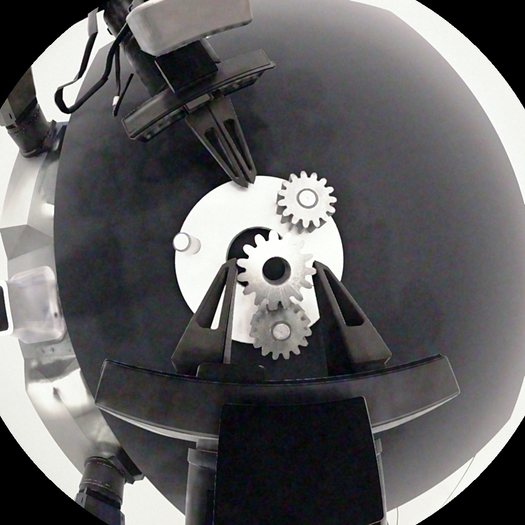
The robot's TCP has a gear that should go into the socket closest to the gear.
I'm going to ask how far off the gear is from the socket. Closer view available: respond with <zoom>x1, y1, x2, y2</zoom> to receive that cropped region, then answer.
<zoom>160, 160, 340, 340</zoom>
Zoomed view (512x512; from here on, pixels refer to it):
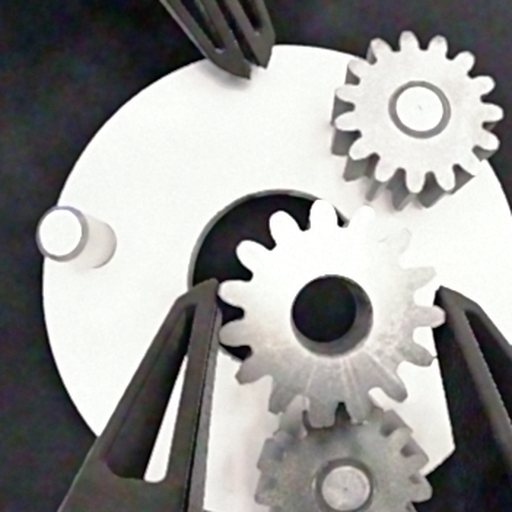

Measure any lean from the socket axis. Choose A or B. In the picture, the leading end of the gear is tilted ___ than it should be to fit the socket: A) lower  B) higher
B

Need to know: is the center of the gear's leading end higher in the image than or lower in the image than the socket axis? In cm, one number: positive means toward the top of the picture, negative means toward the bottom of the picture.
-0.84

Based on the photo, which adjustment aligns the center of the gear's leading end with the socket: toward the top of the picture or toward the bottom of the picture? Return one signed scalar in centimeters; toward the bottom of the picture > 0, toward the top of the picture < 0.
-0.84

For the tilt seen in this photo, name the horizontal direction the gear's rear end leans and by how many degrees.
Right, 2°

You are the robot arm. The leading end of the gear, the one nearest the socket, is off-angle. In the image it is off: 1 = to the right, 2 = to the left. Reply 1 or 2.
2

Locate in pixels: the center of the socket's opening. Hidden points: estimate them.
[277, 279]

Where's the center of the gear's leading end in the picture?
[323, 309]

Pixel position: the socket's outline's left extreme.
[186, 279]

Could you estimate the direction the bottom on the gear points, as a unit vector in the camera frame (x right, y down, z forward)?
[-0.01, -0.01, 1.00]

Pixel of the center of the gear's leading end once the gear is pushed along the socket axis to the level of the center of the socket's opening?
[320, 310]

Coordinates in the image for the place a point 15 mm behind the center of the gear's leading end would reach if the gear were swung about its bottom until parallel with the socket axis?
[325, 309]
